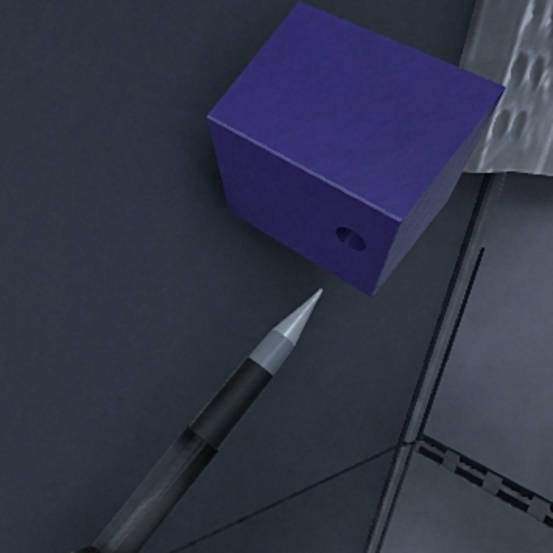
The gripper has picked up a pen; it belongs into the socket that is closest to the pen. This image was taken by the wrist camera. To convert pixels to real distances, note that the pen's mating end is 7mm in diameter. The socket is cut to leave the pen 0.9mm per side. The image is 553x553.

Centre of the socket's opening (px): (350, 239)
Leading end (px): (321, 289)
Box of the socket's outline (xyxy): [335, 227, 366, 250]
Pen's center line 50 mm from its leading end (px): (193, 451)
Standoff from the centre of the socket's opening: 17.2 mm
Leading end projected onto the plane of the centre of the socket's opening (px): (364, 234)
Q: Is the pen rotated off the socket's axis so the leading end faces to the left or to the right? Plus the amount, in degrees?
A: 0°
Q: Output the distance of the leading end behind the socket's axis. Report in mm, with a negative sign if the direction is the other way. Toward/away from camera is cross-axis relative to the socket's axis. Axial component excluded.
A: -6.4
